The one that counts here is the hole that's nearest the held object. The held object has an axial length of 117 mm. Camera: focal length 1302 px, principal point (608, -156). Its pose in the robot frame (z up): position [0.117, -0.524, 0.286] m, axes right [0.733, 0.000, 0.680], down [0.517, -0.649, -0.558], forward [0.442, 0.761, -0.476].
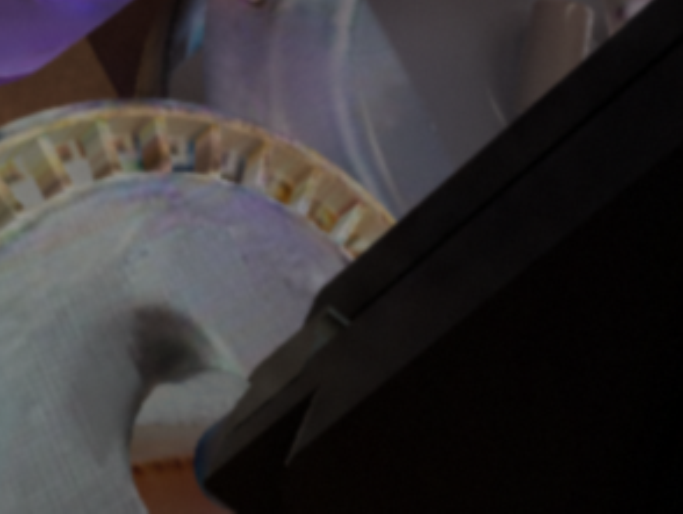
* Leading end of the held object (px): (231, 466)
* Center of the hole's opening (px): (209, 452)
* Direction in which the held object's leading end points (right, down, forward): [-0.67, 0.61, 0.43]
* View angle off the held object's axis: 37°
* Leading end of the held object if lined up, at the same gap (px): (220, 445)
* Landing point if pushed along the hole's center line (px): (220, 472)
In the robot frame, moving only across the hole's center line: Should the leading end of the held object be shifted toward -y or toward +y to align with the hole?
+y
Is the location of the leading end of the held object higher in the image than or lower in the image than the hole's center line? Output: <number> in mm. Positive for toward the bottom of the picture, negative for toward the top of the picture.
3.6
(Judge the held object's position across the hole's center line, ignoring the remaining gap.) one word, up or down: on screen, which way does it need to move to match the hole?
up
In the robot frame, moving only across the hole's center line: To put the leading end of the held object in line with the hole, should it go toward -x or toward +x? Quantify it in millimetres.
-x, 2.7 mm
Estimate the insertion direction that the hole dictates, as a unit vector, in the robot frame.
[0.00, 0.00, -1.00]
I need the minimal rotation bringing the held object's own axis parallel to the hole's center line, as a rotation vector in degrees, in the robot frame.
[4, 1, 0]
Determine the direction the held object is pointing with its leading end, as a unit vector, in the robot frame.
[0.02, -0.07, -1.00]
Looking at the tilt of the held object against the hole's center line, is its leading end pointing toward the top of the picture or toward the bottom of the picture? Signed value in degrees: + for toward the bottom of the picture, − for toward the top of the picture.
3
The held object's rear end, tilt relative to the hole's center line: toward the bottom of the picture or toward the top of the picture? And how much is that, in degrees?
Up, 3°
